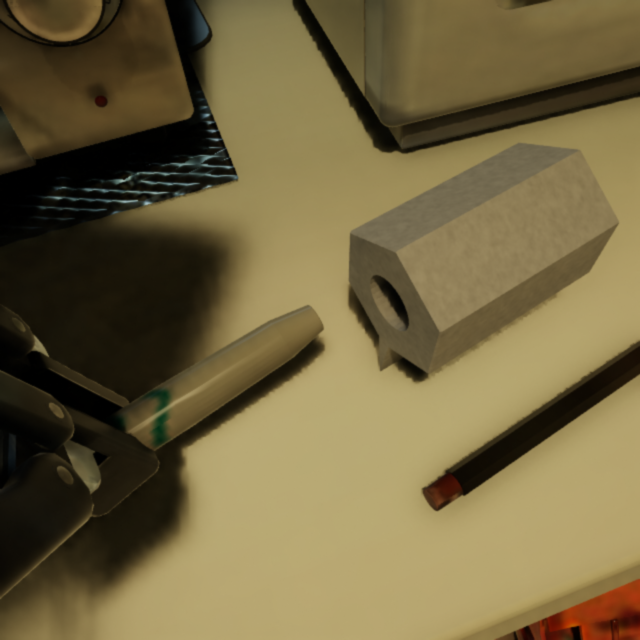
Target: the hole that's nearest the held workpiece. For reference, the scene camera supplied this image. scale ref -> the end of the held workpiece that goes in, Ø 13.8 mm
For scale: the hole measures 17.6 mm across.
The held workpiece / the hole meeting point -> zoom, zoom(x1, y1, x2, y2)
zoom(130, 140, 490, 500)
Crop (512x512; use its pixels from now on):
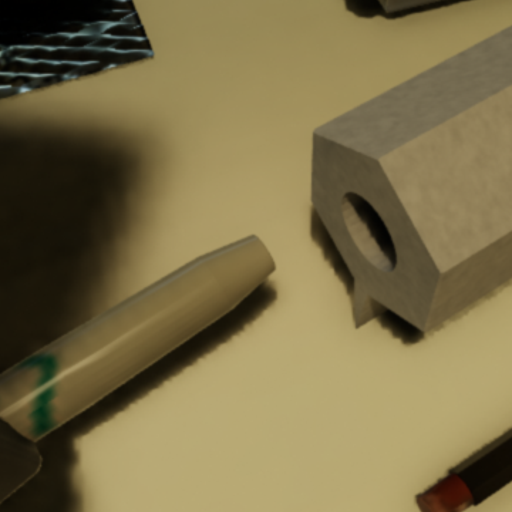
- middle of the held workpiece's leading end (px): [264, 251]
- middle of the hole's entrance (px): [368, 232]
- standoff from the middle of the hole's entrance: 17.7 mm
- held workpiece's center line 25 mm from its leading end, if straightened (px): [155, 313]
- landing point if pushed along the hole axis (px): [336, 211]

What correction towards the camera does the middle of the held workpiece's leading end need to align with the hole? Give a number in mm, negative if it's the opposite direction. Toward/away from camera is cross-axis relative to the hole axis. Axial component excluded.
+8.8

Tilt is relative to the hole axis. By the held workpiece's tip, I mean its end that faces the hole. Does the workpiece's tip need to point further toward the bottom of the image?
Yes

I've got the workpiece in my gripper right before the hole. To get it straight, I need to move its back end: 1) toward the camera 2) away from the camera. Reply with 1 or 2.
1

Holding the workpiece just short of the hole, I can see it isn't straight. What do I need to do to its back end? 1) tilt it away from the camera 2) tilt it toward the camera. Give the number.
2

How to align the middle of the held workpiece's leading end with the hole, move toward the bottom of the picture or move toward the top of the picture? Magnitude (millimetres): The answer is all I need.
6.8 mm down

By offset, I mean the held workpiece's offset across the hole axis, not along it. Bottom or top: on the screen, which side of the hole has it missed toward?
top
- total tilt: 6°
